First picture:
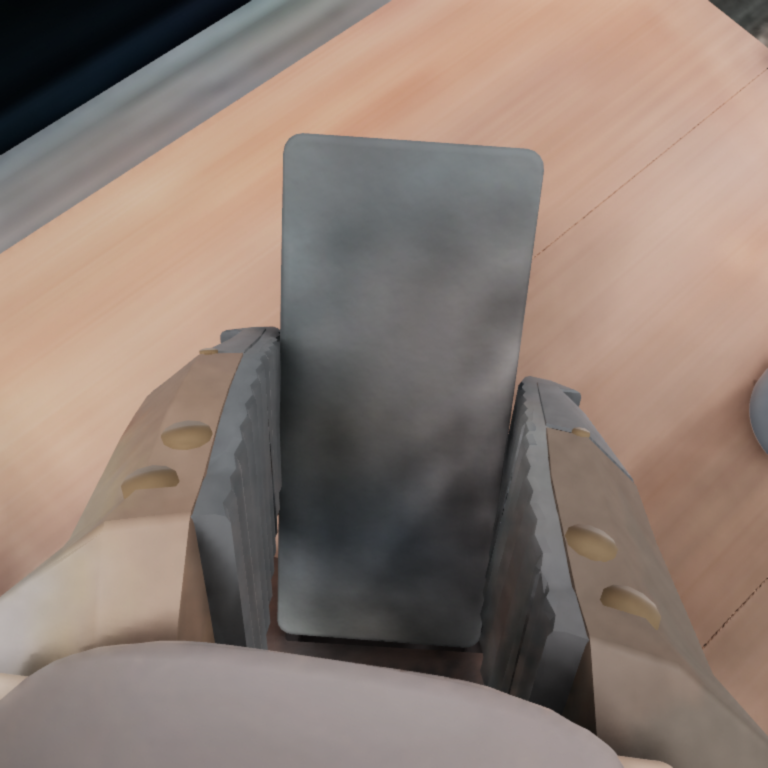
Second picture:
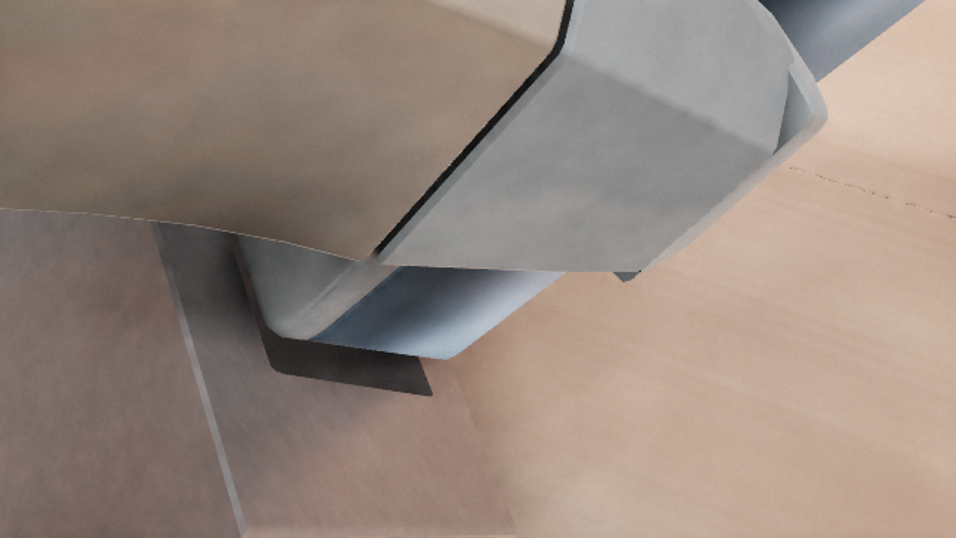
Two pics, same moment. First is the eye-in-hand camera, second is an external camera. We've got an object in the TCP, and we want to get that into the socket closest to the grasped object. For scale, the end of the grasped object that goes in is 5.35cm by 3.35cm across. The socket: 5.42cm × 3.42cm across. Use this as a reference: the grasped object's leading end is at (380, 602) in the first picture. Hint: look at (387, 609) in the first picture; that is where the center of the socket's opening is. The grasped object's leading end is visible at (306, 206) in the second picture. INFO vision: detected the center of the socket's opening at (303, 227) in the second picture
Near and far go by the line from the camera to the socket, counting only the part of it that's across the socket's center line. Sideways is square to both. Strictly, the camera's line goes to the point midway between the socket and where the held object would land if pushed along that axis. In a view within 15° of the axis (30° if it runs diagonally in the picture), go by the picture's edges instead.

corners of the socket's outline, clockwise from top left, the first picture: (301, 572), (473, 583), (490, 653), (283, 640)
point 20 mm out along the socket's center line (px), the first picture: (392, 545)
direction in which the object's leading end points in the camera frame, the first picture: [-0.07, 0.95, 0.31]
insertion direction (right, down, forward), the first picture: [-0.07, 0.97, 0.23]
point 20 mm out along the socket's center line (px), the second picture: (399, 149)
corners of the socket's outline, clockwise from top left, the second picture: (169, 54), (326, 121), (434, 397), (272, 372)
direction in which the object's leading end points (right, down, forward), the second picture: [-0.69, 0.55, 0.47]
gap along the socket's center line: 2 mm
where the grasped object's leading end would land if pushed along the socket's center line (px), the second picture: (296, 214)
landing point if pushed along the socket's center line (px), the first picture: (379, 609)

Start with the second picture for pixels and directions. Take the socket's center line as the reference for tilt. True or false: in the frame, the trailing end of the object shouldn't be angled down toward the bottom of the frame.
False

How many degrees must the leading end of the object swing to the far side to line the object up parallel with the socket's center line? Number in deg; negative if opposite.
-4.1

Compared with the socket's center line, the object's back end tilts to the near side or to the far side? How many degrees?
near side, 4.1°

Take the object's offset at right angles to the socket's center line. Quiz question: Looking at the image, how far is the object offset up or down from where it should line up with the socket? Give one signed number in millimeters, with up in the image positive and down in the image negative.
+2 mm

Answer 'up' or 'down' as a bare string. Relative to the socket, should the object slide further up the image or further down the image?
down

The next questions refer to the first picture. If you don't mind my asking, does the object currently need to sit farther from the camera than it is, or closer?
farther

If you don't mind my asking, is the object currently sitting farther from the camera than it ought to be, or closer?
closer

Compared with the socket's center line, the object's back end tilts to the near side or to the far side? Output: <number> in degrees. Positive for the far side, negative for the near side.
-5.1
